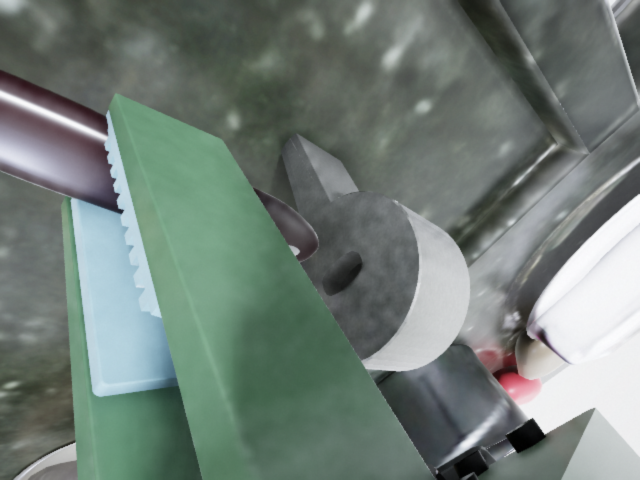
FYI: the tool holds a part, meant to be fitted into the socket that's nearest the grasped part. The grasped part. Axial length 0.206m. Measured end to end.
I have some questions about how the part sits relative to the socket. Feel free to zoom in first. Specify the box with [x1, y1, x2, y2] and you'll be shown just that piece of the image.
[240, 180, 430, 370]
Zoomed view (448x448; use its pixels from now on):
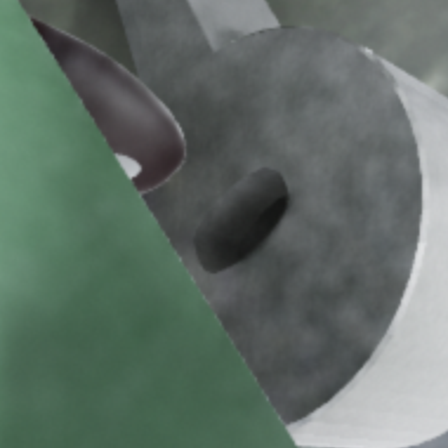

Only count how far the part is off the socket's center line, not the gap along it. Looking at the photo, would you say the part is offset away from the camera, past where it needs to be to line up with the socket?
No

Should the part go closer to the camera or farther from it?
Farther

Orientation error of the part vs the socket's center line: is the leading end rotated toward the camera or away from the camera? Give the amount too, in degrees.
toward, 5°

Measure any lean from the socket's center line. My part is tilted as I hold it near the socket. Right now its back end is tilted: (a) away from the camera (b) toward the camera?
a

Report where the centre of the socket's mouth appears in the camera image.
(239, 220)

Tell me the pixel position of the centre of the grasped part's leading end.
(170, 165)

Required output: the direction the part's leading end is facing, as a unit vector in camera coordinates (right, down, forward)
[0.74, 0.32, 0.59]

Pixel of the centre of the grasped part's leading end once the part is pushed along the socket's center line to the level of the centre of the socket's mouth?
(270, 201)

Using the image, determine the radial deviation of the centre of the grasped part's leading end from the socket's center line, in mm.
6 mm
